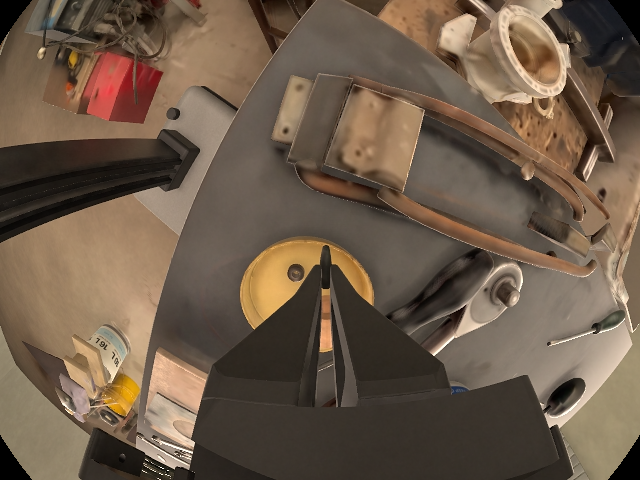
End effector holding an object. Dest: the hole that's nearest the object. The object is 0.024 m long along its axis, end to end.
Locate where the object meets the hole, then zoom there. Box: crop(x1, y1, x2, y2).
crop(250, 210, 380, 340)
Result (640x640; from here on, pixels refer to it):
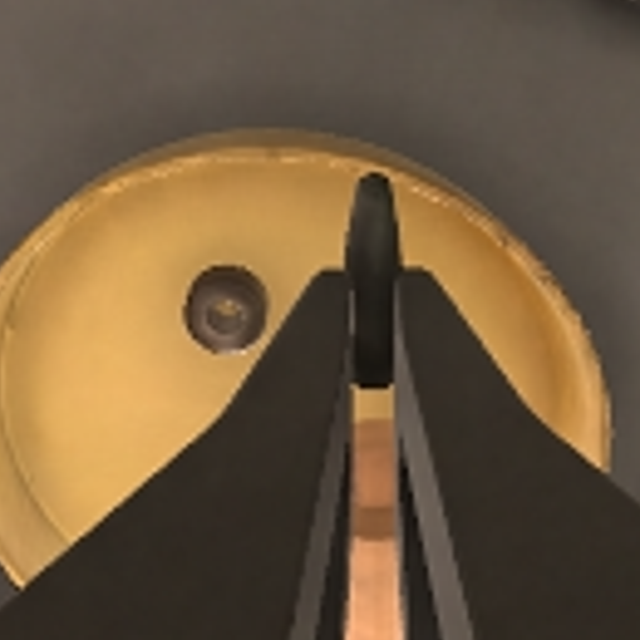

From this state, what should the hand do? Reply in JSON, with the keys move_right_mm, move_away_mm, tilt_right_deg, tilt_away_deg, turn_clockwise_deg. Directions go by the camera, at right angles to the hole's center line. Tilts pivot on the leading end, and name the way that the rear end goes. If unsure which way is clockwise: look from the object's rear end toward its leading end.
{"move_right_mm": 0.3, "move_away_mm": 3.9, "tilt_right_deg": 0, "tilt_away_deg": 5, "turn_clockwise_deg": 0}
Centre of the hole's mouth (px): (376, 477)
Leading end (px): (372, 375)
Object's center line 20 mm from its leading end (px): (372, 215)
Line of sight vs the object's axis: 43 deg
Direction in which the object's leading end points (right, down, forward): [0.02, 0.80, 0.60]

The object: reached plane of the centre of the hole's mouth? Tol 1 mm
No
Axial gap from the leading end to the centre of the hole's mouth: 18.8 mm
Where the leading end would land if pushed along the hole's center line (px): (374, 504)
